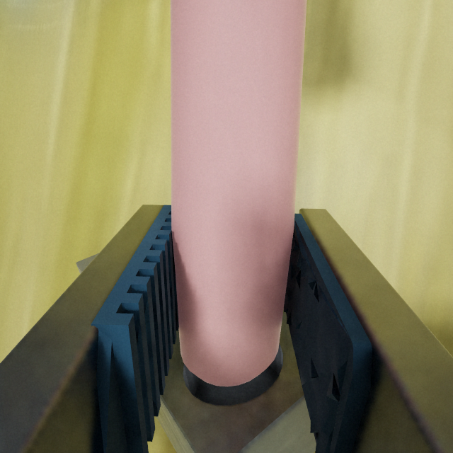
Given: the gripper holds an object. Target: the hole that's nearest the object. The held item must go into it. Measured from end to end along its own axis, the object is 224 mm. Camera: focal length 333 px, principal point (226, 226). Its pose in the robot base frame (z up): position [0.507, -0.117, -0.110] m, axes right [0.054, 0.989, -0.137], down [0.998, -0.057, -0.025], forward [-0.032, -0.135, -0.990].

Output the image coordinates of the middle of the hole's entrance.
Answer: (232, 359)
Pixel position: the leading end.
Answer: (229, 353)
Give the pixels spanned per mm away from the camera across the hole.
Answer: 3.2
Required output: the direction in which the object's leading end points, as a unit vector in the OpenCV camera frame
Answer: [0.00, 0.89, 0.45]
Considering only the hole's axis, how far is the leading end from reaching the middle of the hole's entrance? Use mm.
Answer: 4 mm
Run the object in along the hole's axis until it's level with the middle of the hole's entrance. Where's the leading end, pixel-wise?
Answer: (231, 366)
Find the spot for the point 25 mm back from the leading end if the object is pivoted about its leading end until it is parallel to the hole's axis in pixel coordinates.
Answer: (216, 269)
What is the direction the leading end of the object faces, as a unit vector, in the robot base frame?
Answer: [0.88, -0.12, -0.47]
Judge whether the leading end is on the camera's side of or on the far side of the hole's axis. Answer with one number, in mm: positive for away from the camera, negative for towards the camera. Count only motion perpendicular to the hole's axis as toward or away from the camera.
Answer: -2
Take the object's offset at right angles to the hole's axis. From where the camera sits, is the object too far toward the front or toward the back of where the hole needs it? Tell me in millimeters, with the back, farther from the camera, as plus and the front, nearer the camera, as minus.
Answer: -2 mm
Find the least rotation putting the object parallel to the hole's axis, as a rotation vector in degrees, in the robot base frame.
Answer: [3, 2, 6]
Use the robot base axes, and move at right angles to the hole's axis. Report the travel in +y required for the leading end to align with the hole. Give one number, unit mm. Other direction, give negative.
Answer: 0
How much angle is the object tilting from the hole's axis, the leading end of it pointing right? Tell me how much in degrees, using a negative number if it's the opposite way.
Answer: -6.9
